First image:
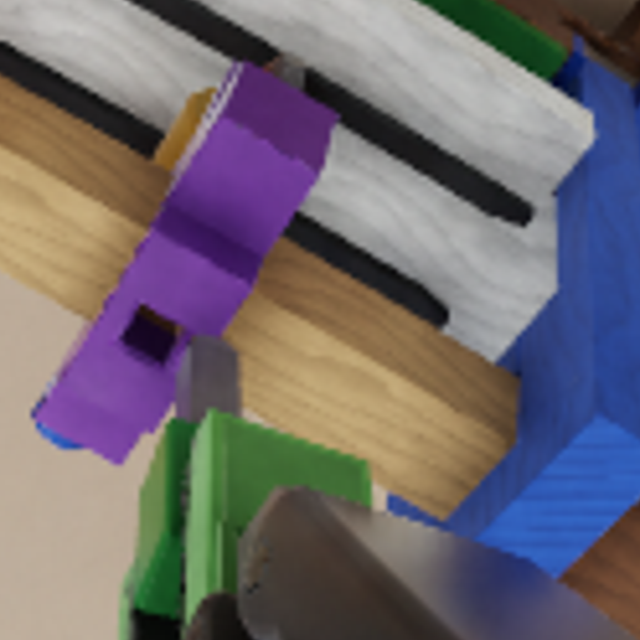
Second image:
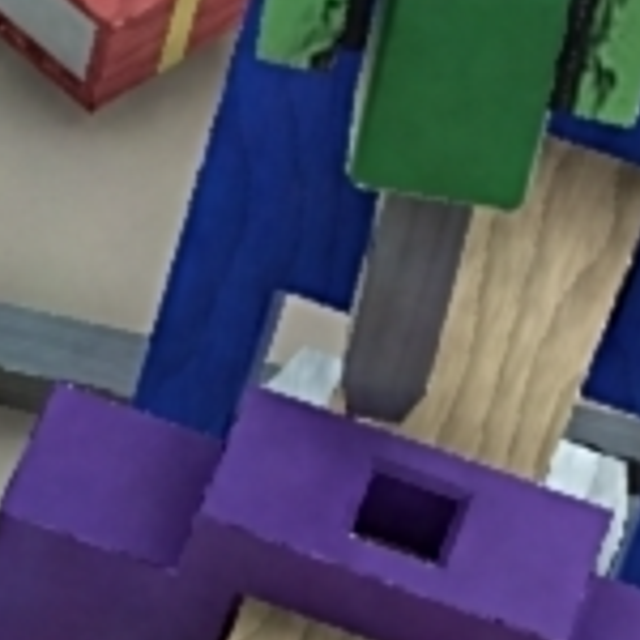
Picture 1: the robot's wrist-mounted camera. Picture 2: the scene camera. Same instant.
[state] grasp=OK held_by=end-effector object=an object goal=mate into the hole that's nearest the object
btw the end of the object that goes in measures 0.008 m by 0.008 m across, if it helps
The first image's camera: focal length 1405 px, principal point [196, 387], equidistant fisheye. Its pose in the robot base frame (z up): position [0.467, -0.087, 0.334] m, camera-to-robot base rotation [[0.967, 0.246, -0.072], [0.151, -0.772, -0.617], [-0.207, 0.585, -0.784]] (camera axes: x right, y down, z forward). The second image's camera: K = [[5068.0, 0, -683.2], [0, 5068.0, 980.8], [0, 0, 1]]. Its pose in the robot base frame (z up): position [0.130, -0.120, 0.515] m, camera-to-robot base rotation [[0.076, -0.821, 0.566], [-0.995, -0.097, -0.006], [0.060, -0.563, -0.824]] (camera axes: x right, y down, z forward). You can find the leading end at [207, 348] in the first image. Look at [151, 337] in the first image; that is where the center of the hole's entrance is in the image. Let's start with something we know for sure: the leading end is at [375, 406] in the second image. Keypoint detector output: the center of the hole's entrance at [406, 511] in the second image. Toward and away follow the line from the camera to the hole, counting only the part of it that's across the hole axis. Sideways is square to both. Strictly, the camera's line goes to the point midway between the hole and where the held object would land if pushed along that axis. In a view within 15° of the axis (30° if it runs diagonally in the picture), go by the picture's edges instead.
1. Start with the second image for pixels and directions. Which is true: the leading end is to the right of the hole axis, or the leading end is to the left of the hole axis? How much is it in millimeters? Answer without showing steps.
6.0 mm left
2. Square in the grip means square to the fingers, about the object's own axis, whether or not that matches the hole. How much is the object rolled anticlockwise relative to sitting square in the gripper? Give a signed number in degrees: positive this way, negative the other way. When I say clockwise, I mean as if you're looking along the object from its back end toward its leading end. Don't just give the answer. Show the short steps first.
Across its leading end, its midline runs from [344, 401] to [406, 411]
Square in the fingers, that would run from [344, 399] to [406, 413]
So it's rolled about 5° anticlockwise
Answer: +5
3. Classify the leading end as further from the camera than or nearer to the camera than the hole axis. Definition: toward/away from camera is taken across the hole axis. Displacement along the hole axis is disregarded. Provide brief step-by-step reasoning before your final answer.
The second image: leading end at [375, 406], hole at [406, 511]
The first image: leading end at [207, 348], hole at [151, 337]
Let g be the gap along the axis, d the offset away from the second image's camera, and s the offset to the right in the second image
s ≈ -6.0 mm
In the second image it looks 8.2 mm out along the axis: 0.67 g + 0.74 d + 0.01 s = 8.2
In the first image it looks 8.6 mm across the axis (right is positive): 0.99 d - 0.12 s = 8.6
Solving: g = 3.5 mm, d = 8.0 mm
Answer: further
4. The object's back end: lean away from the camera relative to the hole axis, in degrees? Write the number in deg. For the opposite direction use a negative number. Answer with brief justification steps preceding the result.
If it were straight, the object would be seen about 43° from end-on
It's seen about 54° from end-on
Its back end leans 54 - 43 = 11° further from the camera, so its leading end points nearer to the camera
Answer: +11
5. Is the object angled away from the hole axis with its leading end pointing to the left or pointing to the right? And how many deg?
5° right
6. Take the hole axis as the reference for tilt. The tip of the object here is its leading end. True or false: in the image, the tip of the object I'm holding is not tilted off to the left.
True
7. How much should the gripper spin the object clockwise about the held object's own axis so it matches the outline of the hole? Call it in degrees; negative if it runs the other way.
+11
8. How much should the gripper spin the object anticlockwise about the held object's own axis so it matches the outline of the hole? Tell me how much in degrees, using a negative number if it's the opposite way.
-11
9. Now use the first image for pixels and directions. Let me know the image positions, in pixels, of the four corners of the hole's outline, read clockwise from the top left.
[138, 303], [190, 332], [164, 371], [113, 343]
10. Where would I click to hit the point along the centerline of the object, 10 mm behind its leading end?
[207, 387]
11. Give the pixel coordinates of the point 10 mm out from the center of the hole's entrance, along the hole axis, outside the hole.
[136, 374]
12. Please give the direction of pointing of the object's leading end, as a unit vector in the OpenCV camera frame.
[0.01, -0.61, 0.80]
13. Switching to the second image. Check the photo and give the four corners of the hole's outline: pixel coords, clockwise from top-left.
[372, 459], [467, 493], [440, 563], [344, 528]
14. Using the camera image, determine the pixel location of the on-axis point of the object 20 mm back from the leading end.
[418, 231]
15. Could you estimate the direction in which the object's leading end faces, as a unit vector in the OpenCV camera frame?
[-0.05, 0.72, 0.69]
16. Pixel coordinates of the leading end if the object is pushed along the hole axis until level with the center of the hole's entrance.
[366, 431]
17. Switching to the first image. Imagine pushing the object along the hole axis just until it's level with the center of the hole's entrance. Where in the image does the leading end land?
[211, 335]
